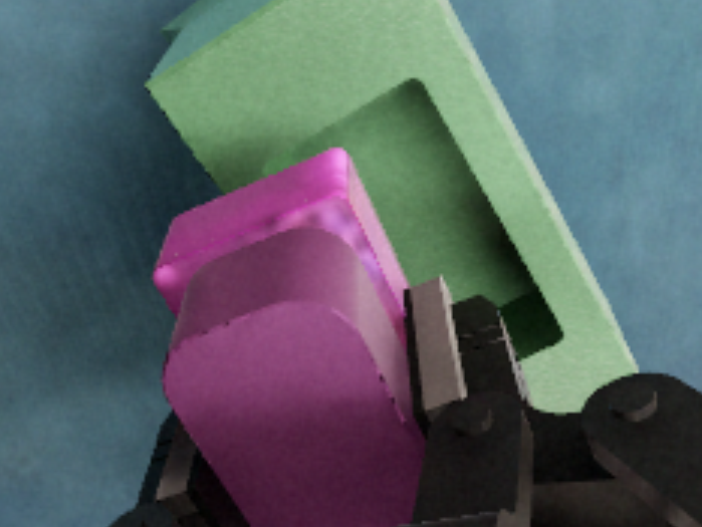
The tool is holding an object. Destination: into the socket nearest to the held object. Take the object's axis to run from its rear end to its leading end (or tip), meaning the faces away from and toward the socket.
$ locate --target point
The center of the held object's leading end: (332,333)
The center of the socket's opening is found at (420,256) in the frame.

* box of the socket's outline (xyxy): [259, 73, 567, 405]
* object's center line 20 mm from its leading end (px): (331,399)
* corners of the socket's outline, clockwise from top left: (259,166), (417,73), (567,339), (422,405)
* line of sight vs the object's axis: 32.2 degrees
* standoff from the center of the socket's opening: 26.7 mm
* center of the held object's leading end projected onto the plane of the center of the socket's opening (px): (336,264)

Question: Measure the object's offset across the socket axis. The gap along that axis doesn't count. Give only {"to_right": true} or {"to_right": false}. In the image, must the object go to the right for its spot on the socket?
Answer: {"to_right": true}

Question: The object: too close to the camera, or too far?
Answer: Too far

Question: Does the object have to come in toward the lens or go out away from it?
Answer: in

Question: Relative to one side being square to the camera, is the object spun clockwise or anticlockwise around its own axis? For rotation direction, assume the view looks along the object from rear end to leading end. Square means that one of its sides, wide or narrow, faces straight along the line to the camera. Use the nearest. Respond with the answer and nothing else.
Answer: anticlockwise

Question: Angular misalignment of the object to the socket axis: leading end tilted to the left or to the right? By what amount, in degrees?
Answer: 1.0 degrees left

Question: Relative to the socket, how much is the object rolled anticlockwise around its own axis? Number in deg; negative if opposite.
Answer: -7.2

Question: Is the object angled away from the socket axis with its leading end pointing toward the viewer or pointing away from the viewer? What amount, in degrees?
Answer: 0.5 degrees toward
